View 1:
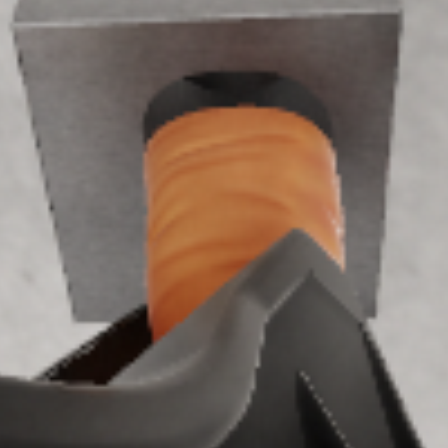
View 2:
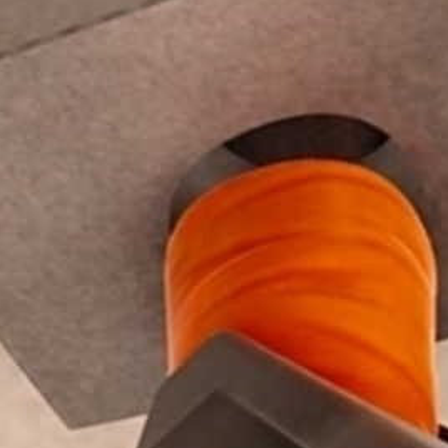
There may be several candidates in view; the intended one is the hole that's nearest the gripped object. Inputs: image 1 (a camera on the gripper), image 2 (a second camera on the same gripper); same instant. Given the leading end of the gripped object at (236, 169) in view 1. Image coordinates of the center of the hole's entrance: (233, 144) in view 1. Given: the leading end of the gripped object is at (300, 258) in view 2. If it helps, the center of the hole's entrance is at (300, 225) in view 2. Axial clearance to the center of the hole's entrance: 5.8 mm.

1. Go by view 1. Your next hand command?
It's lined up and straight, so guide it straight in.
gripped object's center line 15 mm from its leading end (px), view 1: (242, 243)
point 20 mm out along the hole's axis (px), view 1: (237, 236)
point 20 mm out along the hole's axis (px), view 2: (300, 342)
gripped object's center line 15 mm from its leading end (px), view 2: (298, 352)
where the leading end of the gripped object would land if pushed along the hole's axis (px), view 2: (300, 227)
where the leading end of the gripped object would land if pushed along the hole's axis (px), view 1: (235, 145)

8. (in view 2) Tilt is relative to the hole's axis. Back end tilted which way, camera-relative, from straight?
Away from the camera.

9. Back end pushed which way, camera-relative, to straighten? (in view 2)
Toward the camera.
